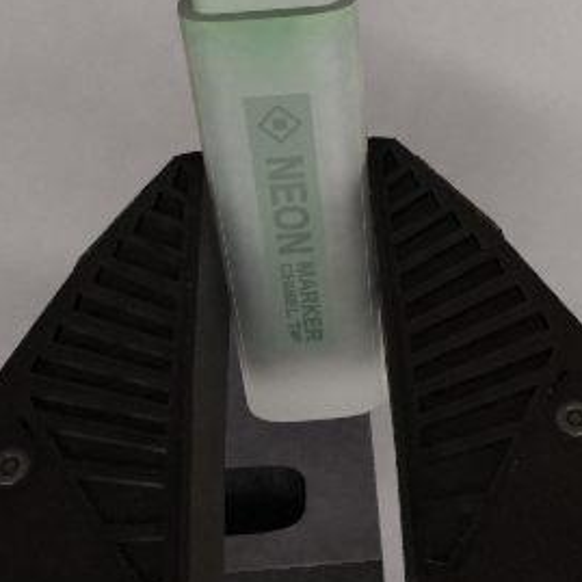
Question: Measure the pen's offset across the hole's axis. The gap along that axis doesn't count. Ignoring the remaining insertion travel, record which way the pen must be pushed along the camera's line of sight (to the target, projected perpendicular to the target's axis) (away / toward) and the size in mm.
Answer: Away, 4.9 mm
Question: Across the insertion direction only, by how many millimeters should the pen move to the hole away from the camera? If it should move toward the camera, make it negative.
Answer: +4.9 mm
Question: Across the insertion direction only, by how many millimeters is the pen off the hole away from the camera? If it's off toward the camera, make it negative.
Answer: -4.9 mm
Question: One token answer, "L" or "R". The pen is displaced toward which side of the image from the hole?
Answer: R
